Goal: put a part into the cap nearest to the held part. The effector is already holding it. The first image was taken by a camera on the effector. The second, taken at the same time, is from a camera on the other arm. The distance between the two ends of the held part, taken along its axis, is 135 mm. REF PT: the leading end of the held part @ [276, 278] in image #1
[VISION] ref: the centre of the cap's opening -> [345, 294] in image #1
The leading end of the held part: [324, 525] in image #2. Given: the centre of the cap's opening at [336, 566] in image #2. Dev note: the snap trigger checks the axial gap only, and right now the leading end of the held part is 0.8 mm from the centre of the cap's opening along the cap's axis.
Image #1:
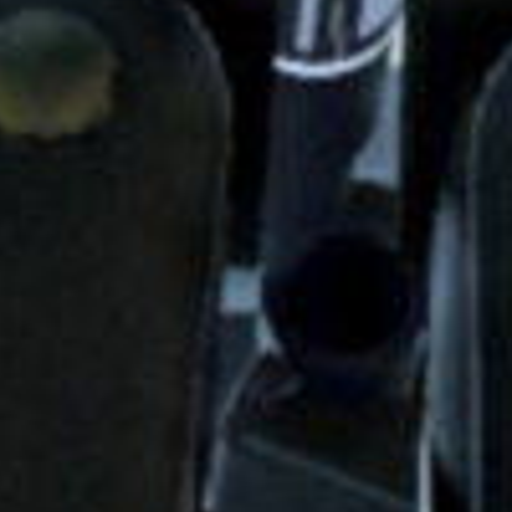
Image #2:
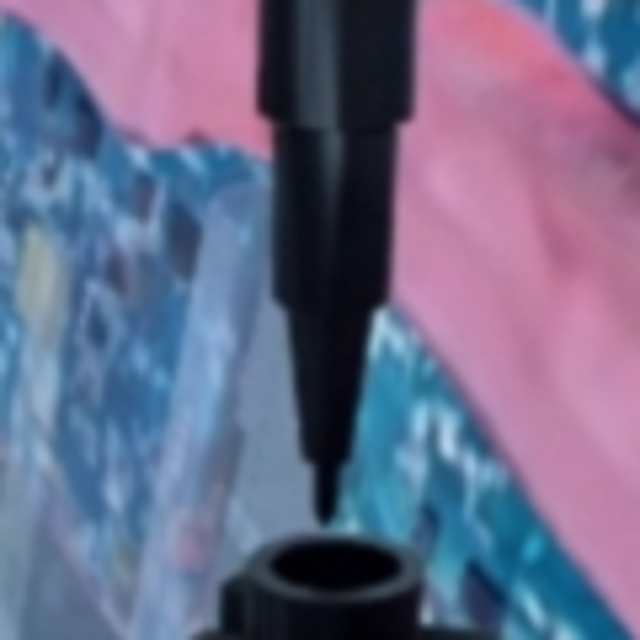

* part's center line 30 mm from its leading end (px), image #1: [303, 72]
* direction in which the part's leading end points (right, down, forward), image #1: [-0.06, 0.58, 0.81]
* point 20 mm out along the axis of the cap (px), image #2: [345, 249]
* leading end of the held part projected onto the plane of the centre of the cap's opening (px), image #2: [324, 537]
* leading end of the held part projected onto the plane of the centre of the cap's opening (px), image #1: [276, 282]
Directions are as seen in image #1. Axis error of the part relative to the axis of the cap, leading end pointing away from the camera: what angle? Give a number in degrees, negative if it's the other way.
0
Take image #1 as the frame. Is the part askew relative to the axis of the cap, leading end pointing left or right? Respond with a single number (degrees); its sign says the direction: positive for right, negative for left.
0
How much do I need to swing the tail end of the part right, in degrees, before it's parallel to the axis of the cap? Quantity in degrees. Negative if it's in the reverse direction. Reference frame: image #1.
0
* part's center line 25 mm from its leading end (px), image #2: [335, 136]
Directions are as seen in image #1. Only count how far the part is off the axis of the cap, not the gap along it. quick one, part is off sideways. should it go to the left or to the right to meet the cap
to the right
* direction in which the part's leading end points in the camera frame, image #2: [-0.04, 0.98, 0.21]
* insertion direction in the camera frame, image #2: [-0.04, 0.98, 0.21]
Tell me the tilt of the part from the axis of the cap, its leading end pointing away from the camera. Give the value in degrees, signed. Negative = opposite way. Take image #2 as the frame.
0
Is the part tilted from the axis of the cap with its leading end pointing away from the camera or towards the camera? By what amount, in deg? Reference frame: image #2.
0°
